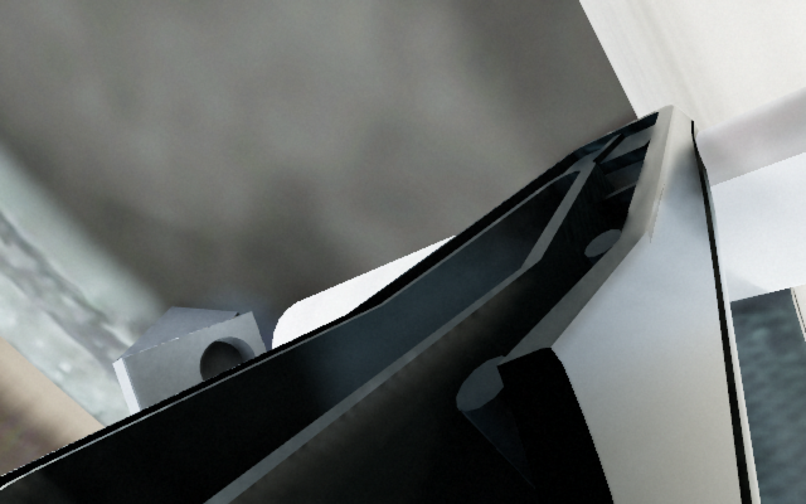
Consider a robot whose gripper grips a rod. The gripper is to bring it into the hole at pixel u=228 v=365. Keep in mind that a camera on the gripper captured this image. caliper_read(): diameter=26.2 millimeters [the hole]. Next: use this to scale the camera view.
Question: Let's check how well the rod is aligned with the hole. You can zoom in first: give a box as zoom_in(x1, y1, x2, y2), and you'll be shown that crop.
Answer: zoom_in(100, 94, 510, 504)
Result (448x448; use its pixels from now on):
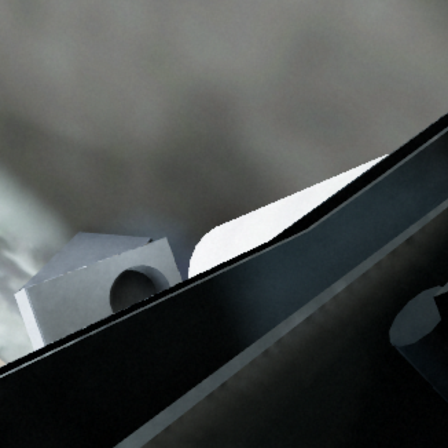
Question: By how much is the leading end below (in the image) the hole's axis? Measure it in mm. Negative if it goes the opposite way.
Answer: 5.6
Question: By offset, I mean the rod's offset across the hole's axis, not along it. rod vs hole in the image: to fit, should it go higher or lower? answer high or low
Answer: high
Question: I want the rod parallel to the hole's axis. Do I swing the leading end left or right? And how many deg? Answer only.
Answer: Right, 2°
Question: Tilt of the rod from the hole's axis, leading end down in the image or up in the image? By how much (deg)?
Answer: Down, 3°
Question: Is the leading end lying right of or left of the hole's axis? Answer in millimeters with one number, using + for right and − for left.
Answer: -16.8
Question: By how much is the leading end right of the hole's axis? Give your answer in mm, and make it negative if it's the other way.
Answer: -16.8
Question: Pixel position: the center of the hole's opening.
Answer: [141, 295]
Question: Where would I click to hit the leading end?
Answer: [239, 276]
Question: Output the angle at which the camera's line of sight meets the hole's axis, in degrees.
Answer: 15°
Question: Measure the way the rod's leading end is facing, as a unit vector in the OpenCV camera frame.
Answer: [-0.55, 0.28, 0.79]
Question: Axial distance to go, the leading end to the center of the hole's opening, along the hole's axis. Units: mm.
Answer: Can't tell exactly when looking along the axis: about 139 to 168 mm. A side view would settle it.
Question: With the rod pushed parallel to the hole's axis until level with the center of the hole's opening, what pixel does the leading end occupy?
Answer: [99, 308]
